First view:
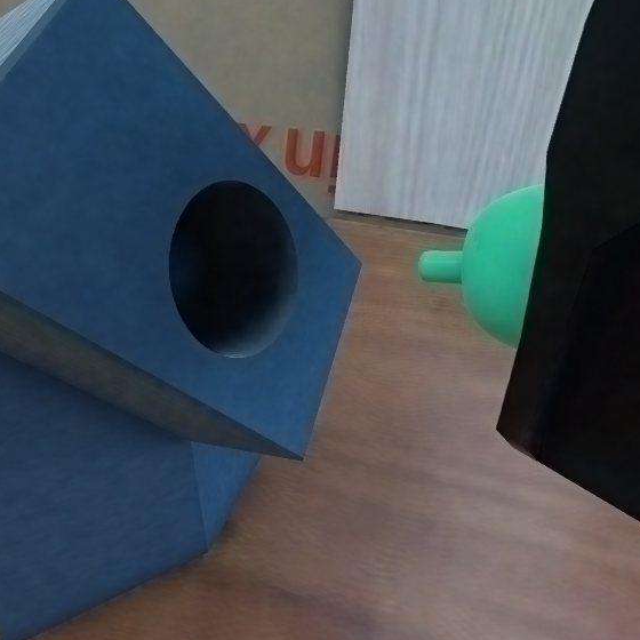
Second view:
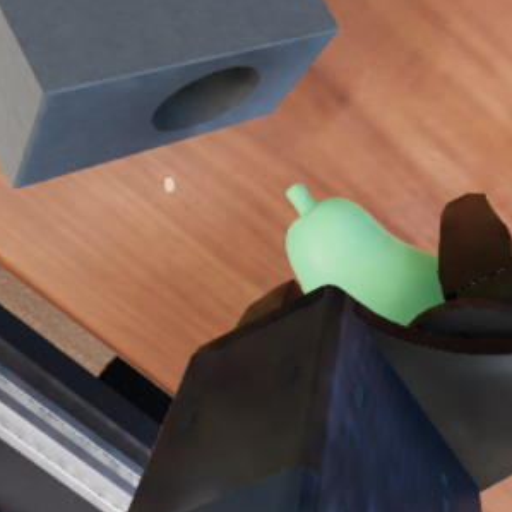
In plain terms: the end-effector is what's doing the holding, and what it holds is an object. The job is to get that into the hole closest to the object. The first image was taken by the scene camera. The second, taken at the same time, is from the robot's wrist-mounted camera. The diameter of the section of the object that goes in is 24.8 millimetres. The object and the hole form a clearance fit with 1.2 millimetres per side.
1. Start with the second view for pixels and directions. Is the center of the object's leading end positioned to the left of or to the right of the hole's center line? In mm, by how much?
7 mm right

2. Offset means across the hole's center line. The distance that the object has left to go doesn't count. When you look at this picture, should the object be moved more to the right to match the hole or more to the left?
left

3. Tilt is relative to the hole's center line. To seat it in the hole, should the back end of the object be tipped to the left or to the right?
left

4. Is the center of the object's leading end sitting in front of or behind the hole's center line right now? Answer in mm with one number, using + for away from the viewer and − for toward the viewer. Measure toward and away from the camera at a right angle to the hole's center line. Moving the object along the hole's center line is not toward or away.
1

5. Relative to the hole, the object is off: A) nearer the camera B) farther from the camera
B

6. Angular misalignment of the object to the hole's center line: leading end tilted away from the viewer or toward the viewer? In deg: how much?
5° toward

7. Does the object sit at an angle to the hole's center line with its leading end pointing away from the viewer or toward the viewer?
Toward

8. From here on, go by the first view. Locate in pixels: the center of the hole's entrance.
(241, 268)

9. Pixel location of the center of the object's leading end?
(421, 266)

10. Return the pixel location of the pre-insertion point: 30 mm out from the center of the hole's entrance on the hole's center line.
(414, 254)

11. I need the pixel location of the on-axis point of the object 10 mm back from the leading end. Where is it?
(494, 268)

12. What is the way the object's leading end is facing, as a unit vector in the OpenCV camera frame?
[-0.88, -0.03, 0.47]

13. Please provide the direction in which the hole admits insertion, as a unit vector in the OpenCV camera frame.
[-0.82, 0.06, 0.57]

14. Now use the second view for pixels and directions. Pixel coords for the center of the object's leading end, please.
(292, 186)

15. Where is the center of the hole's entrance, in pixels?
(207, 99)

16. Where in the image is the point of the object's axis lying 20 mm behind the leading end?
(342, 257)

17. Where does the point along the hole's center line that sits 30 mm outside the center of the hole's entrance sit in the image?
(268, 211)

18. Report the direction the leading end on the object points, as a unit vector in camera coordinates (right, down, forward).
[-0.58, -0.81, 0.03]

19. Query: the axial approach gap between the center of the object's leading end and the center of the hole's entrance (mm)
27

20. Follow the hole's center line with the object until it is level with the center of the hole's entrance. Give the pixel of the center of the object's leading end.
(236, 86)

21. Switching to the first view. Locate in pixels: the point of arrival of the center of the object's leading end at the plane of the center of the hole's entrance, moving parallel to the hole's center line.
(274, 276)

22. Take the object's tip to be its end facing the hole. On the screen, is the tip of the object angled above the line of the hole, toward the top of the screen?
Yes

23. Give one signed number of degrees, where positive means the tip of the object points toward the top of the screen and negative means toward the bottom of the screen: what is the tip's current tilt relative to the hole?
5

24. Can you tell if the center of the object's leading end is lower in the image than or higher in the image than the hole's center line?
Lower

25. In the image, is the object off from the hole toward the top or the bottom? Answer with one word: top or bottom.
bottom
